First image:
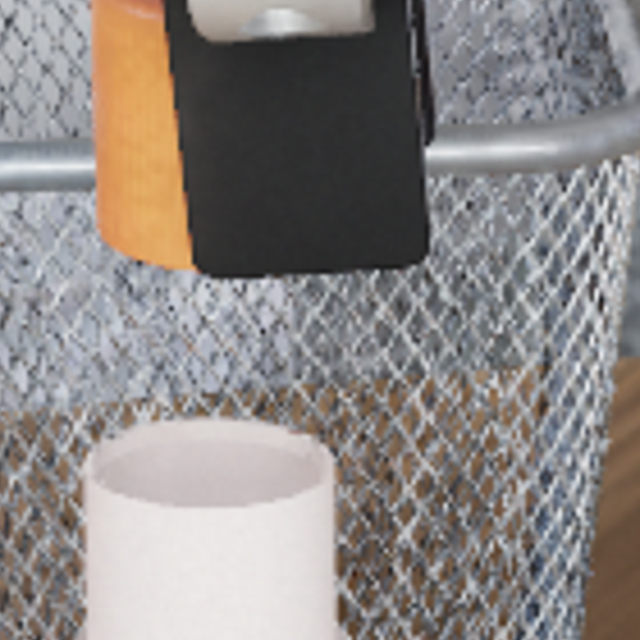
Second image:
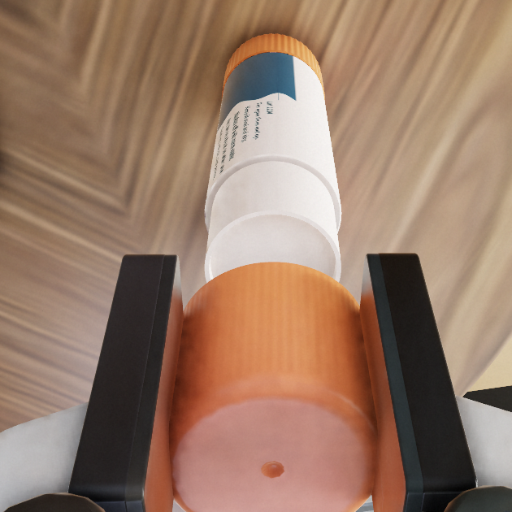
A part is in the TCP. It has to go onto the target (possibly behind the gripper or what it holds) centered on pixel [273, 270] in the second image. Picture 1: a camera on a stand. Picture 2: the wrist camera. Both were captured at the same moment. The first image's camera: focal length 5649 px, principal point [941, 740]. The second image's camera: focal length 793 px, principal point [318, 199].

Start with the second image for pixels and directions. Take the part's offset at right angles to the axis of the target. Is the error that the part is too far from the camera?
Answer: No
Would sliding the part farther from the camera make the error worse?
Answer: No
